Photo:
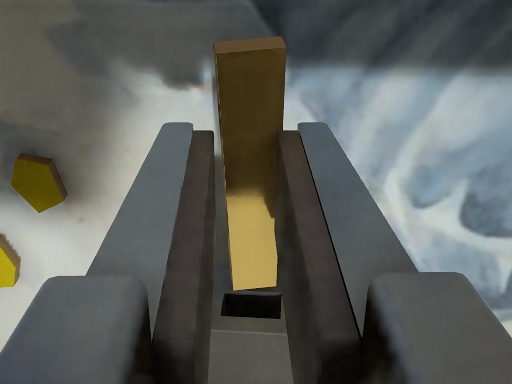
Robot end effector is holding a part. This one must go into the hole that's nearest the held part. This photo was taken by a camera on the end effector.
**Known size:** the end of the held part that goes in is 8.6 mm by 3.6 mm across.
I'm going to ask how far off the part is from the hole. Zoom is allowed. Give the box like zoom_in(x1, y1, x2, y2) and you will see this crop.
zoom_in(140, 120, 380, 360)
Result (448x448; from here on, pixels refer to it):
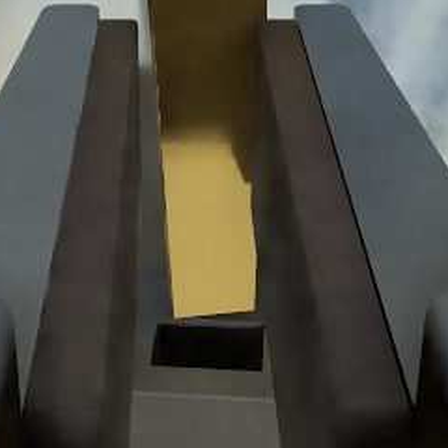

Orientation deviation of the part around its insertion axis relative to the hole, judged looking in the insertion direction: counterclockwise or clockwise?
counterclockwise

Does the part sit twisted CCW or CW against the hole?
It sits twisted 14° CCW.

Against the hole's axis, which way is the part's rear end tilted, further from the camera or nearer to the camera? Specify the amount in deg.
further, 8°

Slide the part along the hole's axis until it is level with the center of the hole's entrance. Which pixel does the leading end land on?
x=211, y=305

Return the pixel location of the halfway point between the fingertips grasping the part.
x=196, y=116

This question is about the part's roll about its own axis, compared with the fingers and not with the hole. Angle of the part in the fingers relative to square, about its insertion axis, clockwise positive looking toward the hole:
-8°

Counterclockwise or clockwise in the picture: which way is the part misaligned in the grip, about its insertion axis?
counterclockwise

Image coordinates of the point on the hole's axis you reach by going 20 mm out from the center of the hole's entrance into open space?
x=203, y=210

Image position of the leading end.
x=211, y=301

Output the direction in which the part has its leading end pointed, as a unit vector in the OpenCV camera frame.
[0.01, 0.78, 0.62]

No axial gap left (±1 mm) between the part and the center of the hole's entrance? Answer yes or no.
yes

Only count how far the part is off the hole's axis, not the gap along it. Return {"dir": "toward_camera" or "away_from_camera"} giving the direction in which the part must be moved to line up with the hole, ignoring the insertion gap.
{"dir": "toward_camera"}

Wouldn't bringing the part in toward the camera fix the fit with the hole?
Yes

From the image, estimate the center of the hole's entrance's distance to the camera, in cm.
10.7 cm

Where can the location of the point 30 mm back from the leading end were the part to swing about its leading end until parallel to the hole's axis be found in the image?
x=205, y=80

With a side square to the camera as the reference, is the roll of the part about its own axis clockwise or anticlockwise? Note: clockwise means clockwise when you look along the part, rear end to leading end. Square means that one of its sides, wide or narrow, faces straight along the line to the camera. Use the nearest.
anticlockwise

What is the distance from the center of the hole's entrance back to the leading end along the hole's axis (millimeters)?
0.6 mm

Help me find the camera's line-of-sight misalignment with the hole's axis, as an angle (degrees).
33°

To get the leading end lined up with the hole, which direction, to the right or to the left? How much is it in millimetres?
left, 0.4 mm
